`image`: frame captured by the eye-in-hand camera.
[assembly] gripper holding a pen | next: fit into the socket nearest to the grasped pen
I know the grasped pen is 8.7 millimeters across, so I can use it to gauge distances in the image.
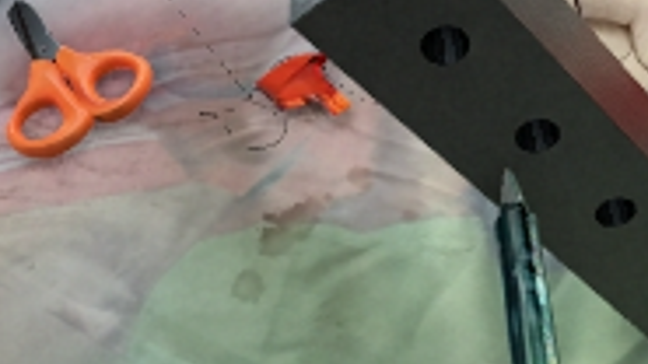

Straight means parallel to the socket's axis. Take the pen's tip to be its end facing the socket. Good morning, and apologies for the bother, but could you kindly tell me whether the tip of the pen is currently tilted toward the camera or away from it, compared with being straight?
Toward

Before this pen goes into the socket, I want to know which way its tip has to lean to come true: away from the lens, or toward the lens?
Away from the lens

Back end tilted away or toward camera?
away

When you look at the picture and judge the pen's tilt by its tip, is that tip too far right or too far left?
The tip is too far right.

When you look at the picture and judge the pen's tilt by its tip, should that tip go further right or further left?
The tip should go further left.

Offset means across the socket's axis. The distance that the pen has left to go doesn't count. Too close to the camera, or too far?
Too close.

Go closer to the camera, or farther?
Farther.

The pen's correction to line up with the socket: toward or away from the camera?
Away

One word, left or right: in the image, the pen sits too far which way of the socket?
left

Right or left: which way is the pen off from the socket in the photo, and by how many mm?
Left, 7.6 mm
